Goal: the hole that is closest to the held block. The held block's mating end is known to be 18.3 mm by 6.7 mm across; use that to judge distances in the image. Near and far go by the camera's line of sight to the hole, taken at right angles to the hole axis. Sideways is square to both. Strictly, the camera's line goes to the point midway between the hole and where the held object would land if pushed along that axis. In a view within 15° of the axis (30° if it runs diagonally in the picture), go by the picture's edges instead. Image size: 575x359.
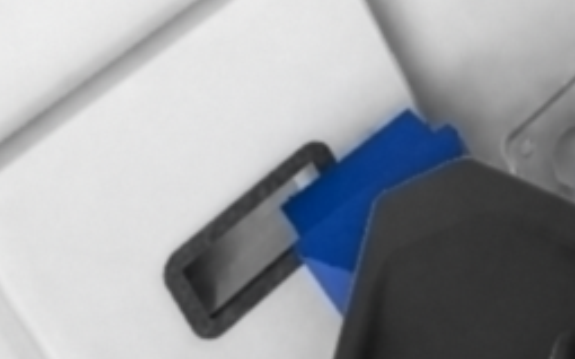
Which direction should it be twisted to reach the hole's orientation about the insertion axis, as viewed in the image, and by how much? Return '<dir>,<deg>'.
clockwise,5
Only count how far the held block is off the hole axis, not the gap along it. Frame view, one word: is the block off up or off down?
up
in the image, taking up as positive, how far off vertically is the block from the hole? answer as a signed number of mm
+10 mm
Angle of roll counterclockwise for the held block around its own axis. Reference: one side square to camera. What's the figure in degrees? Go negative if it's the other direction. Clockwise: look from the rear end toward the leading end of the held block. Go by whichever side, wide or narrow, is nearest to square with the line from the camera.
-7
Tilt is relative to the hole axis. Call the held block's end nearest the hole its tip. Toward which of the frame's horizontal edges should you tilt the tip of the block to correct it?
Toward the bottom edge
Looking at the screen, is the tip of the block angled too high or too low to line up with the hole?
Too high
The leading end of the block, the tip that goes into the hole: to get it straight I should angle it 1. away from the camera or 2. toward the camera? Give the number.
2
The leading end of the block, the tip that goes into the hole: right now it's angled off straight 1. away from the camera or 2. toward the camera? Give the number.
1
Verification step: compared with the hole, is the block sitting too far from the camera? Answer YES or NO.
YES
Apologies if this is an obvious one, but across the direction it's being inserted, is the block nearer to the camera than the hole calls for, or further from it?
further
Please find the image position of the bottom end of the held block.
(358, 177)
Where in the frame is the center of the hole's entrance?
(264, 238)
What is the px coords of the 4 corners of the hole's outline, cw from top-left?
(180, 269), (314, 157), (342, 208), (211, 321)
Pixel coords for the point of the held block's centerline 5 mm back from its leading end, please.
(375, 196)
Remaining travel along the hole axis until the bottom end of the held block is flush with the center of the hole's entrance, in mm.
3 mm
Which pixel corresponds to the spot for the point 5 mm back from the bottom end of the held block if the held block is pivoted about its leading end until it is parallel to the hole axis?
(382, 187)
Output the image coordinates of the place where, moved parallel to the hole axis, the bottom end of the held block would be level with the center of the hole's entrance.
(344, 171)
